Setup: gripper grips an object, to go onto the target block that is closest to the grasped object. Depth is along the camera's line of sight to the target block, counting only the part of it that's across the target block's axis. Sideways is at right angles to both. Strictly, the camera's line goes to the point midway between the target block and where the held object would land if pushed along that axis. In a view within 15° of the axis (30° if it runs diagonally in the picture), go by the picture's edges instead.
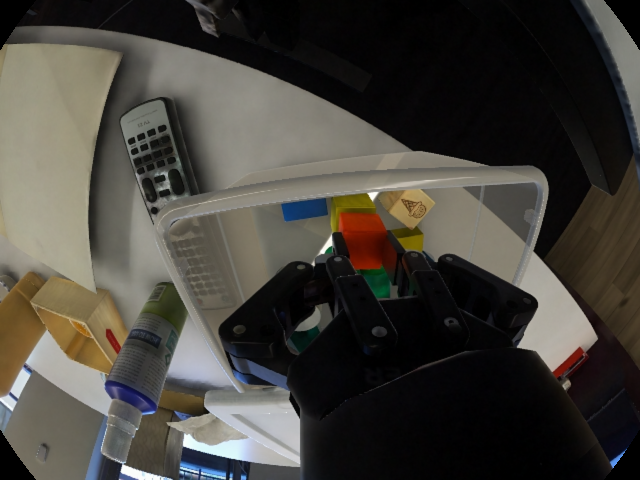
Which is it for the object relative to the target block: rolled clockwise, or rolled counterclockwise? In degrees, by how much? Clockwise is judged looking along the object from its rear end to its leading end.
clockwise, 2°
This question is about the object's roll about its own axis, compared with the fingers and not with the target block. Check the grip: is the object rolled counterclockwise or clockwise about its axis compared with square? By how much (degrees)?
clockwise, 3°
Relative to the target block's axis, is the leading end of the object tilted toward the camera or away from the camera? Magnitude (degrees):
0°
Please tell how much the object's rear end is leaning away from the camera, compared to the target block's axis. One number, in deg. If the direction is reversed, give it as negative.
0
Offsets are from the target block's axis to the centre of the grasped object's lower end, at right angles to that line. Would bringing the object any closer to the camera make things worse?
No
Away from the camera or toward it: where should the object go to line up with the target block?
Toward it
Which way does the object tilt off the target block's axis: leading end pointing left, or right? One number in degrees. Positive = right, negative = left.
1
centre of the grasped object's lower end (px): [357, 230]
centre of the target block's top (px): [355, 225]
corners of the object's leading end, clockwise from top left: [339, 211], [378, 212], [372, 247], [336, 247]
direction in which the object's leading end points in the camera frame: [-0.06, -0.52, 0.85]
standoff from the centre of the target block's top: 4.2 mm
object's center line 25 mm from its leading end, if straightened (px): [364, 248]
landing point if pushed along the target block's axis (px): [356, 228]
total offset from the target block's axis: 2.2 mm
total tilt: 1°
